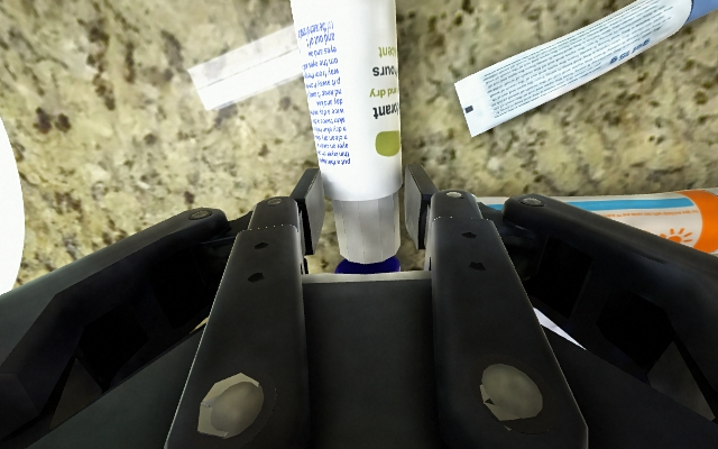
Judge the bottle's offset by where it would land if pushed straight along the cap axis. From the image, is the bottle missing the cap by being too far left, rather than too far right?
No

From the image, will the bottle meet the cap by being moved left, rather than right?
Yes

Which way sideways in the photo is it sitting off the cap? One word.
right

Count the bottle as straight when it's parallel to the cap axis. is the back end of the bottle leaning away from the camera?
no

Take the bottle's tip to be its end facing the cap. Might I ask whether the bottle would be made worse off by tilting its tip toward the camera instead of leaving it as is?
No

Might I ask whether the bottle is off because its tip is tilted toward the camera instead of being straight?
No

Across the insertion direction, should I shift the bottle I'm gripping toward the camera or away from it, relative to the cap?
I should shift it away from the camera.
